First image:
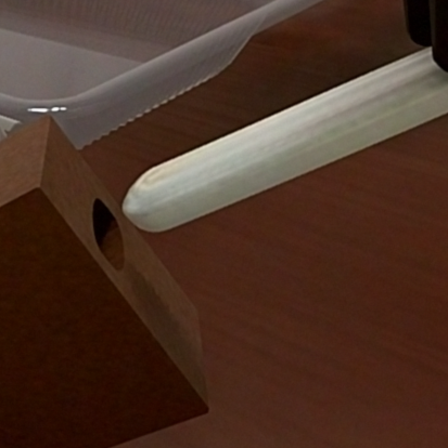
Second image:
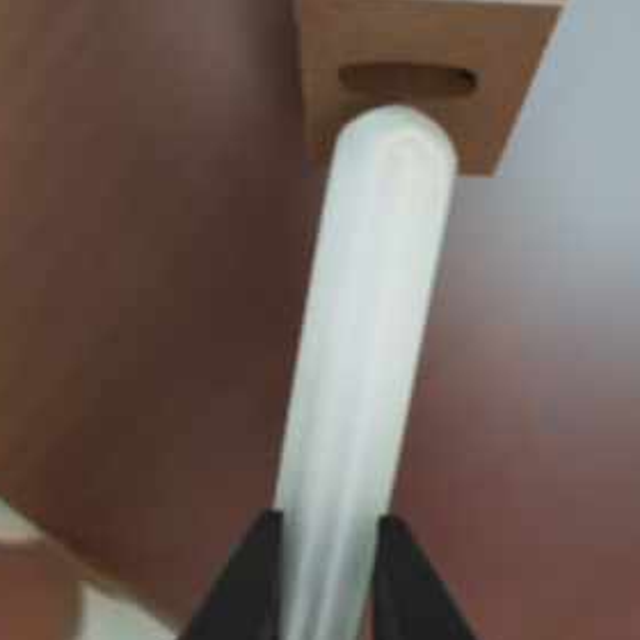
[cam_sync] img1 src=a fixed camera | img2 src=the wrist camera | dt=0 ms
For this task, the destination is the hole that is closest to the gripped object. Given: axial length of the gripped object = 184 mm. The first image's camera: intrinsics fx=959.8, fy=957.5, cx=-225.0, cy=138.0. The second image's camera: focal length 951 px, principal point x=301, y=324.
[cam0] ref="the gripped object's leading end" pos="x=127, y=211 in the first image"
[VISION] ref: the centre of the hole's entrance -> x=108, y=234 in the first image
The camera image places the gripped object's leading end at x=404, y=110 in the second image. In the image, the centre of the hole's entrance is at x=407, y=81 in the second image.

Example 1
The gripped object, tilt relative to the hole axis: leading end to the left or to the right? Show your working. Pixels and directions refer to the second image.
Leading end at x=404, y=110
50 mm back along its center line: x=337, y=455
If it were straight, that would be at x=379, y=461
The difference has a component of 42.7 px to the left
At about 7.58 px/mm, that's 42.7 / 7.58 = 5.6 mm
Its tail end leans asin(5.6 / 50) = 6° that way, so its leading end points to the right
Answer: right
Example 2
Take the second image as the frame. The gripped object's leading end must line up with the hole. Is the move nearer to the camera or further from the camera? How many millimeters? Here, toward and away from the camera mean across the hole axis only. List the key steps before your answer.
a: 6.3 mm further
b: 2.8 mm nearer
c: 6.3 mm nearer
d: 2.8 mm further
The second image: leading end at x=404, y=110, hole at x=407, y=81
The first image: leading end at x=127, y=211, hole at x=108, y=234
Let g be the gap along the axis, d the offset away from the second image's camera, and s the offset to the right in the second image
s ≈ -0.1 mm
In the second image it looks 4.1 mm out along the axis: 0.89 g + 0.45 d = 4.1
In the first image it looks -2.4 mm across the axis (down is positive): 0.88 d - 0.47 s = -2.4
Solving: g = 6.0 mm, d = -2.8 mm
Answer: d
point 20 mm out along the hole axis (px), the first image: x=200, y=190
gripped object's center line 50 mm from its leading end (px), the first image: x=391, y=98
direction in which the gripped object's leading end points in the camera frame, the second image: [0.20, -0.96, 0.21]
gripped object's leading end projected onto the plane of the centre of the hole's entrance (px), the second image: x=407, y=72
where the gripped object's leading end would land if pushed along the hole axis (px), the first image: x=100, y=224
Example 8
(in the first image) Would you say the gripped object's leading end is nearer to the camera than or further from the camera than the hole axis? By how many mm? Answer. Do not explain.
nearer, 1.3 mm
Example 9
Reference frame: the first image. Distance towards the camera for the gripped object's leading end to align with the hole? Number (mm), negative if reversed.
-1.3
